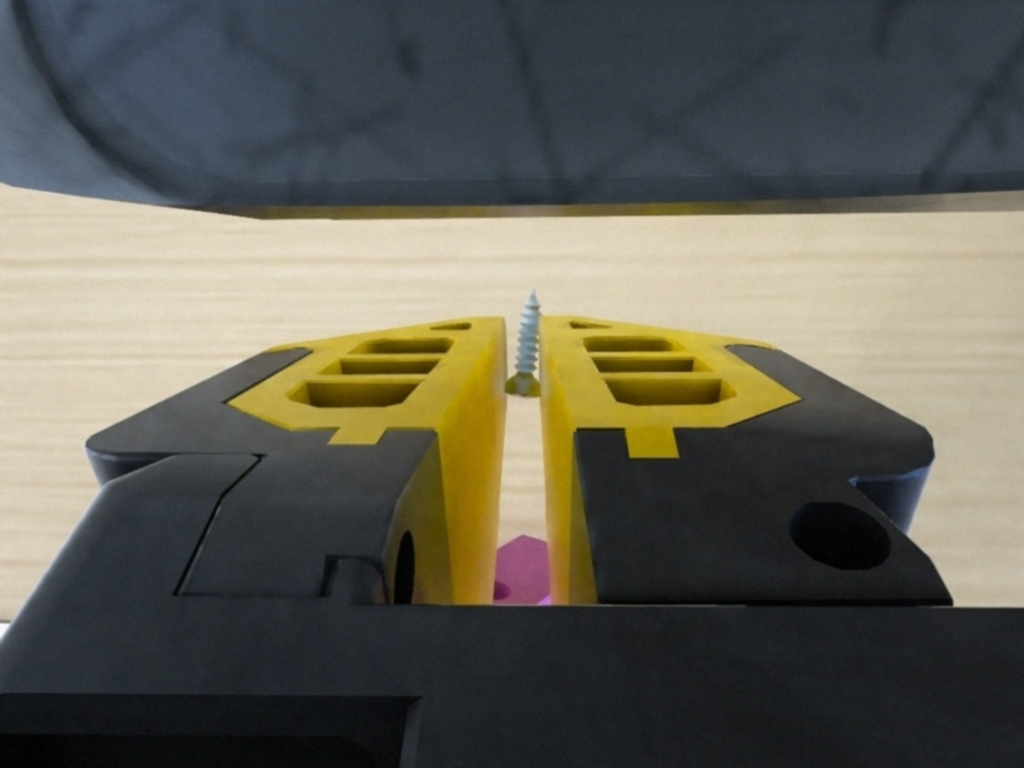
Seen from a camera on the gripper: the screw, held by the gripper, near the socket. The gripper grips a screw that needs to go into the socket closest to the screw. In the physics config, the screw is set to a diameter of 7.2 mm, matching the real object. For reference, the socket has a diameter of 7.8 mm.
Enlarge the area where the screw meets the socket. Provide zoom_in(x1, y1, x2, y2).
zoom_in(320, 240, 830, 750)
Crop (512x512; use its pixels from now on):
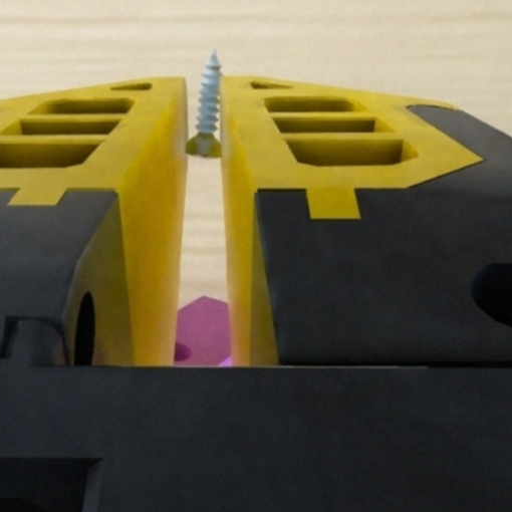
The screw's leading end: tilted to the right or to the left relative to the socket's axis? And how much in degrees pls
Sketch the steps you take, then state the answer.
Leading end at (203, 156)
10 mm back along its center line: (210, 91)
If it were straight, that would be at (211, 91)
The difference has a component of 1.0 px to the left
At about 6.69 px/mm, that's 1.0 / 6.69 = 0.1 mm
Its back end leans asin(0.1 / 10) = 1° that way, so its leading end points to the right
Answer: 1 deg right
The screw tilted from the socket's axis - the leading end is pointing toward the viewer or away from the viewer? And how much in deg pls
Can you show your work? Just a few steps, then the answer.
Leading end at (203, 156)
10 mm back along its center line: (210, 91)
If it were straight, that would be at (211, 91)
The difference has a component of 0.1 px toward the viewer
At about 0.65 px/mm, that's 0.1 / 0.65 = 0.2 mm
Its back end leans asin(0.2 / 10) = 1° that way, so its leading end points away from the viewer
Answer: 1 deg away
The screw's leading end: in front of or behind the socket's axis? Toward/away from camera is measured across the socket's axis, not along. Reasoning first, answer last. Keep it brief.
Leading end at (203, 156), socket at (168, 350)
Gap along the axis ≈ 33.8 mm
Pushed straight in, it lands at (177, 364)
Its miss has a component of 12.9 px toward the viewer
Scale that way ≈ 2.65 px/mm
Offset = 12.9 / 2.65 = 4.9 mm
Answer: in front
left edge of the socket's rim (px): (145, 347)
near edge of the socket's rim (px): (167, 361)
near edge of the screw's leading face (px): (202, 160)
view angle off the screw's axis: 79 deg
